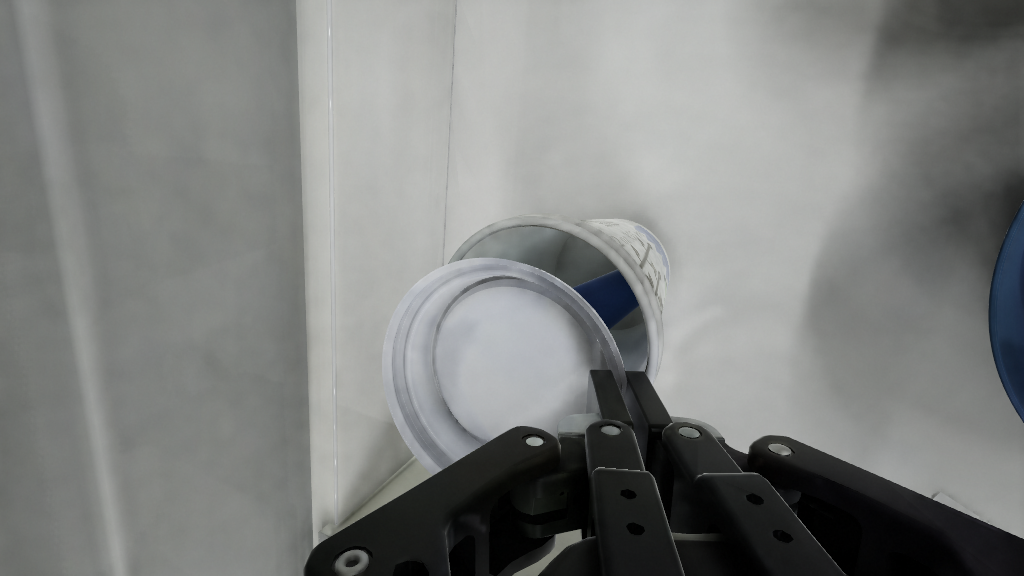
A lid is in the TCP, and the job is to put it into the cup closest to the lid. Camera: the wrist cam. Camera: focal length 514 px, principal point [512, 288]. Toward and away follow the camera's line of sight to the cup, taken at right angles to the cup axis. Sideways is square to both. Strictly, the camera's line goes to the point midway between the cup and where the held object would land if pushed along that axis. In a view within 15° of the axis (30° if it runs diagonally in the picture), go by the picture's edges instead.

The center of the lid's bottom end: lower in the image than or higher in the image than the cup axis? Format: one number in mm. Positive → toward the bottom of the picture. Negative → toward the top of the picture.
+5.1
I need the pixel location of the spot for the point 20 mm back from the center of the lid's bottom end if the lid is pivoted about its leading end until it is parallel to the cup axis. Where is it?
[491, 392]
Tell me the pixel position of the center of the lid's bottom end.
[515, 370]
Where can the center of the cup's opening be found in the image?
[535, 336]
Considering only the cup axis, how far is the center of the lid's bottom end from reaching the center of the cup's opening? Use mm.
5.2 mm
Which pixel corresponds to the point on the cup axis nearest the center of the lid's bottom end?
[529, 340]
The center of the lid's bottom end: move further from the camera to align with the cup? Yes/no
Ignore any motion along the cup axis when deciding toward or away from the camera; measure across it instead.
No
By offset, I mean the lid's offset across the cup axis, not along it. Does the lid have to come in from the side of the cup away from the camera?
Yes
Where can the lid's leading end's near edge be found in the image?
[586, 311]
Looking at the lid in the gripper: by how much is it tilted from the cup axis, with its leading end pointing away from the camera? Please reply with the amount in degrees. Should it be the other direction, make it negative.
+4
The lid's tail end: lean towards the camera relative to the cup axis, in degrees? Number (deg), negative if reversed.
+4
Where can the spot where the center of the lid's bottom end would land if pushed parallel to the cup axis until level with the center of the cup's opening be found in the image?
[521, 365]
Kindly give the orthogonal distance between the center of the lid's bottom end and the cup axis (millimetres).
14.0 mm
